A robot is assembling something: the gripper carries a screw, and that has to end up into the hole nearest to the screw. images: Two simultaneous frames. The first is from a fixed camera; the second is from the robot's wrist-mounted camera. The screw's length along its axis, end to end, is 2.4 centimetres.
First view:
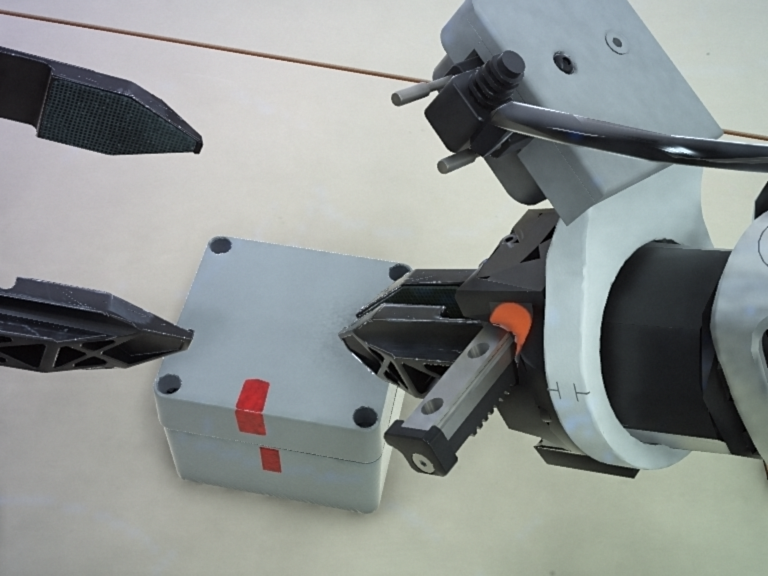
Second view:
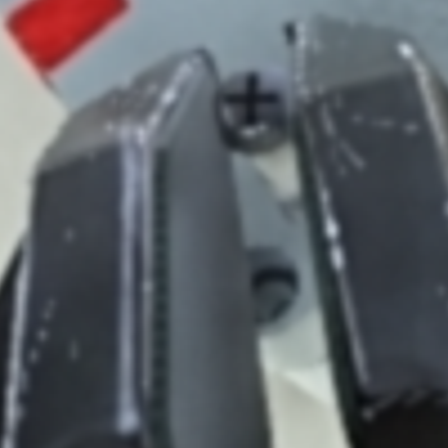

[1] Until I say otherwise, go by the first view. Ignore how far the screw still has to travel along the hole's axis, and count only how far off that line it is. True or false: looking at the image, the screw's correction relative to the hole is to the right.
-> False

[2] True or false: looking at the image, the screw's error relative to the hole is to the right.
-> True

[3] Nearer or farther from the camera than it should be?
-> farther
